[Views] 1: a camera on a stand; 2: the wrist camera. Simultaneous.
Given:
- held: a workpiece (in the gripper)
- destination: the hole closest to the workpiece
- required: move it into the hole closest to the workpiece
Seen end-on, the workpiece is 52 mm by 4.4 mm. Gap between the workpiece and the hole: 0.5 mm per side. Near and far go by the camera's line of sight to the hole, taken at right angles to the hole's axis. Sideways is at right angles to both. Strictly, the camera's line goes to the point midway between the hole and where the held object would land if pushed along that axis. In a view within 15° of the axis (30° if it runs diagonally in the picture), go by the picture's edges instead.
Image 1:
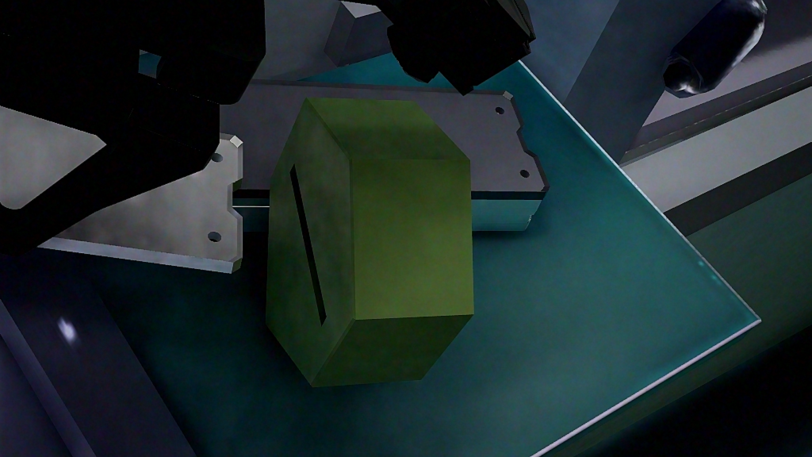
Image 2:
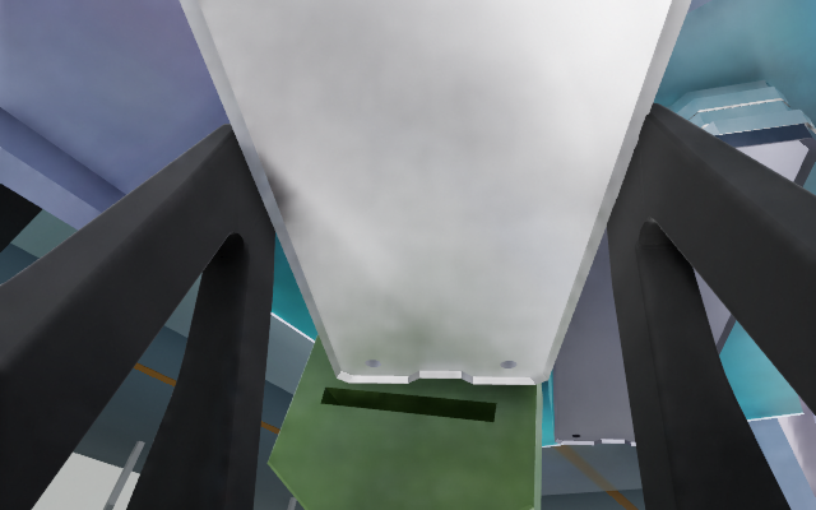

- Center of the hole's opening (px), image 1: x=307, y=241
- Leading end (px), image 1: x=242, y=202
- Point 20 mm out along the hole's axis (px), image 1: x=240, y=243
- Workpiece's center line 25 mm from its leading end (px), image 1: x=156, y=188
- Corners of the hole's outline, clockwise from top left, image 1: x=294, y=162, x=326, y=317, x=321, y=326, x=289, y=172
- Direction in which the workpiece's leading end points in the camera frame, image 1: [0.95, 0.15, 0.29]
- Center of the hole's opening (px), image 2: x=403, y=403
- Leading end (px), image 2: x=440, y=375
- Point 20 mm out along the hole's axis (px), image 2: x=382, y=370
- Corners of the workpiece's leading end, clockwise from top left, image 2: x=345, y=367, x=540, y=368, x=543, y=385, x=343, y=383
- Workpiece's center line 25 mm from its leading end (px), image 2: x=438, y=321
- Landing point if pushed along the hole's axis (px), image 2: x=452, y=404
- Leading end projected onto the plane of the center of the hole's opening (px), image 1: x=297, y=202
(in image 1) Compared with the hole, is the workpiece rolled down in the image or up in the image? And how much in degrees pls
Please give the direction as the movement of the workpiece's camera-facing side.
10 degrees up
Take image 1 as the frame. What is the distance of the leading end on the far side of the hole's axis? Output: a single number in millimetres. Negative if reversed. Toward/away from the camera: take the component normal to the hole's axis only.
8.5
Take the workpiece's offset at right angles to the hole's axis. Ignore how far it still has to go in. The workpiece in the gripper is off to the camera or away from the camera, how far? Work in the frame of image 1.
Away from the camera, 8.5 mm.
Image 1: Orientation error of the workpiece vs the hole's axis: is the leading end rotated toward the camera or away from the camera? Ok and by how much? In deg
6 degrees toward
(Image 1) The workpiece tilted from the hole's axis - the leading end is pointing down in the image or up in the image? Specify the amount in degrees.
9 degrees down
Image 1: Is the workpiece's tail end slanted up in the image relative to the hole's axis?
Yes
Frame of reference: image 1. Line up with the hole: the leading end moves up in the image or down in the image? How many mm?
11.8 mm down
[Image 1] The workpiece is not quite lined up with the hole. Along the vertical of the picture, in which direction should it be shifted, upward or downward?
Downward
